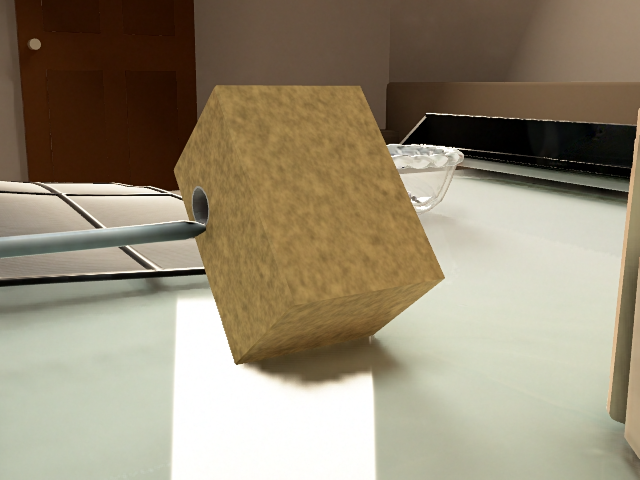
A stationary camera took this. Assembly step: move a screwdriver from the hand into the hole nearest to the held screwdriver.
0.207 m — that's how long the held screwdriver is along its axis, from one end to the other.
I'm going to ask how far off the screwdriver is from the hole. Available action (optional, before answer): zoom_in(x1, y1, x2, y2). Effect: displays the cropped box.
zoom_in(110, 170, 240, 300)
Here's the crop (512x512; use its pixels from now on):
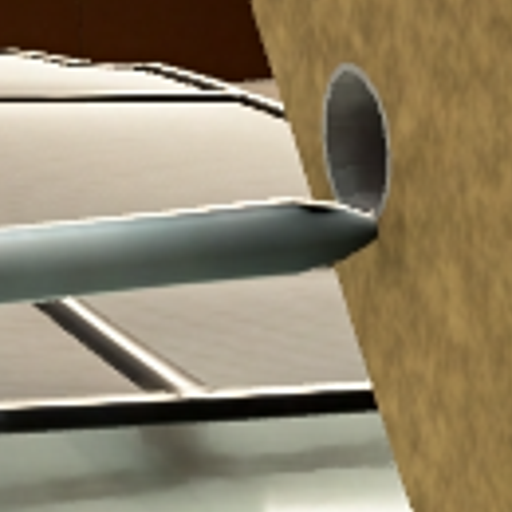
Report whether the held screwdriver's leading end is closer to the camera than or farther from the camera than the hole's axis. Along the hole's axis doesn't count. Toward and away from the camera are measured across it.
Closer
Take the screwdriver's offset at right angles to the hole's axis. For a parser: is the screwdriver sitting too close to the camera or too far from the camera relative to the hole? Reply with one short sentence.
It is too close to the camera.
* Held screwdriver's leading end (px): (375, 228)
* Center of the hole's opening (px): (355, 144)
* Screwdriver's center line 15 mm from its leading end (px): (168, 248)
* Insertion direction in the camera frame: [0.84, -0.11, 0.53]
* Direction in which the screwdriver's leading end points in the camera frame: [0.86, -0.10, 0.51]
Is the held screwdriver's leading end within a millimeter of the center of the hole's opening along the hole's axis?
Yes
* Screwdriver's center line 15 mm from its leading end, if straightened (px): (170, 250)
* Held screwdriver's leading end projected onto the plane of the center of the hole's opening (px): (378, 228)
